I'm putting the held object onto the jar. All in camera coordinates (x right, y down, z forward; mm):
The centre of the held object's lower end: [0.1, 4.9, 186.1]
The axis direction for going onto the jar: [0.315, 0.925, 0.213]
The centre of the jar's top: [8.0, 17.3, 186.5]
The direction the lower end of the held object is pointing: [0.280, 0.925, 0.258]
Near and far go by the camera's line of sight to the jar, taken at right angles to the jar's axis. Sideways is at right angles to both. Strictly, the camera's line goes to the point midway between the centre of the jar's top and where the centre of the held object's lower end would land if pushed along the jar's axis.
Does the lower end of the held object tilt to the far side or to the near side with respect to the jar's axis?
Far side

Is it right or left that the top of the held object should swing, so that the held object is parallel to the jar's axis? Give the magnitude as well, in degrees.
Left, 2 degrees

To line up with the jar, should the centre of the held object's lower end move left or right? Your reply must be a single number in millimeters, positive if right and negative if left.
4

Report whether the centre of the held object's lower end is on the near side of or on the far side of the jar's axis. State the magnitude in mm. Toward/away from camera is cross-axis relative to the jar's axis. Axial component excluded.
Far side, 3 mm
